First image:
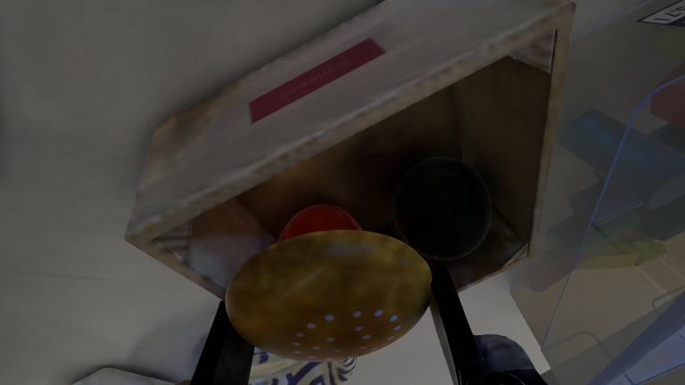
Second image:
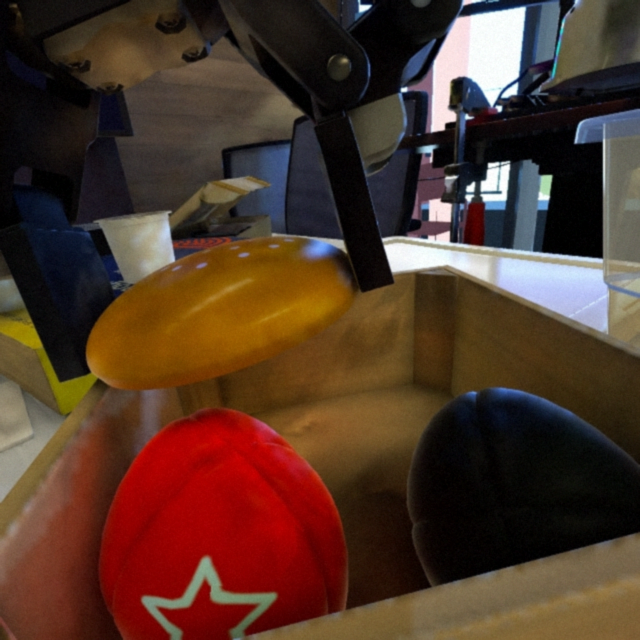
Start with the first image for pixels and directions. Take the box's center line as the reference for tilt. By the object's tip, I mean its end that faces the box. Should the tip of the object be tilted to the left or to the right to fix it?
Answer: The tip should be tilted to the left.

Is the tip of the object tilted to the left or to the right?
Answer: The tip is tilted to the right.

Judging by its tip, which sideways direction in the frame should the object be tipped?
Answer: Left

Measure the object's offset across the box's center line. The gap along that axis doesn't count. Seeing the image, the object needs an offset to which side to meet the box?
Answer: The right

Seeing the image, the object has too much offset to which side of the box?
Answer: The left
